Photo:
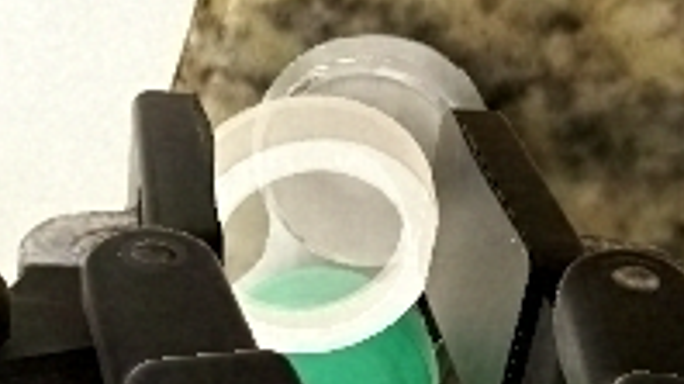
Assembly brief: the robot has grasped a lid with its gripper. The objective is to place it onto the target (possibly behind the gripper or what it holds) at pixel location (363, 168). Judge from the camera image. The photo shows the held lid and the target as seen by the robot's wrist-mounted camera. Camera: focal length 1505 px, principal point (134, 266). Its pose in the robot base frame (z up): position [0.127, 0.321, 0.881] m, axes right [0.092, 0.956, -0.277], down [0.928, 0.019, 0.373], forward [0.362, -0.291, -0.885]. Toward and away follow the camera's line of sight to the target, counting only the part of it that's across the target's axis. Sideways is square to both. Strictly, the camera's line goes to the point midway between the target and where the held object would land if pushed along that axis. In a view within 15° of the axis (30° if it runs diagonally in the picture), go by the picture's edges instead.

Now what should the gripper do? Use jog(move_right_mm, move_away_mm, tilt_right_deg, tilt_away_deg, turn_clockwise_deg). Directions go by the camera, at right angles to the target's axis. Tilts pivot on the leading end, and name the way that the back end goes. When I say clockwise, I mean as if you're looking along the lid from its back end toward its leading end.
jog(4.5, -3.1, -21, -5, 0)
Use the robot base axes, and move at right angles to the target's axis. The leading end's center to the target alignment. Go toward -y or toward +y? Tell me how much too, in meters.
+y, 0.0054 m
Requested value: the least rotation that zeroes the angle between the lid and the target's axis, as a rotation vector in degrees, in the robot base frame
[16, -13, 0]
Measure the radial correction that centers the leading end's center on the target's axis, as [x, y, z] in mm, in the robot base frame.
[-0.7, 5.4, 0.0]
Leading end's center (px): (301, 211)
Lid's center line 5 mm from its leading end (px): (307, 234)
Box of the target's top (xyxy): [259, 65, 471, 268]
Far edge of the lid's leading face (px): (249, 312)
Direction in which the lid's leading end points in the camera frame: [-0.03, -0.57, 0.82]
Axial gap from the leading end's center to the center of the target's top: 0.0142 m
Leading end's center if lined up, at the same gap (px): (346, 206)
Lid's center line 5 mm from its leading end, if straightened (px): (294, 226)
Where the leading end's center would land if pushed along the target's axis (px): (321, 174)
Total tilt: 21°
